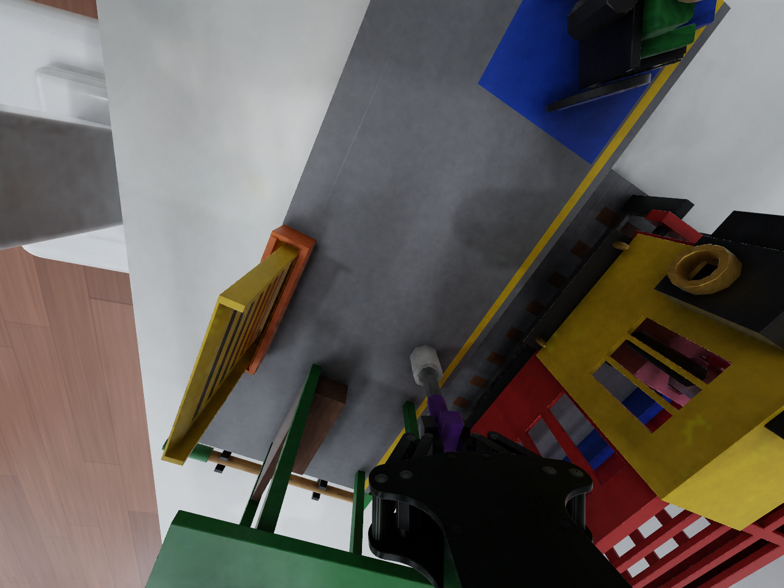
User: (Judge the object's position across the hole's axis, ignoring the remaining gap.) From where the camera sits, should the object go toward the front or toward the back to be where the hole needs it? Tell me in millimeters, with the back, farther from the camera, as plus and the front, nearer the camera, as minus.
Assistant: -2.6 mm

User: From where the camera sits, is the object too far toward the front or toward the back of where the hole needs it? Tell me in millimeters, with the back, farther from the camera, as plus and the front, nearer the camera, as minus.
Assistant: +2.6 mm

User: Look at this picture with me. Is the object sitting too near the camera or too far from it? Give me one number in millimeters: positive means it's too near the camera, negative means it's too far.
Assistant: -2.6 mm
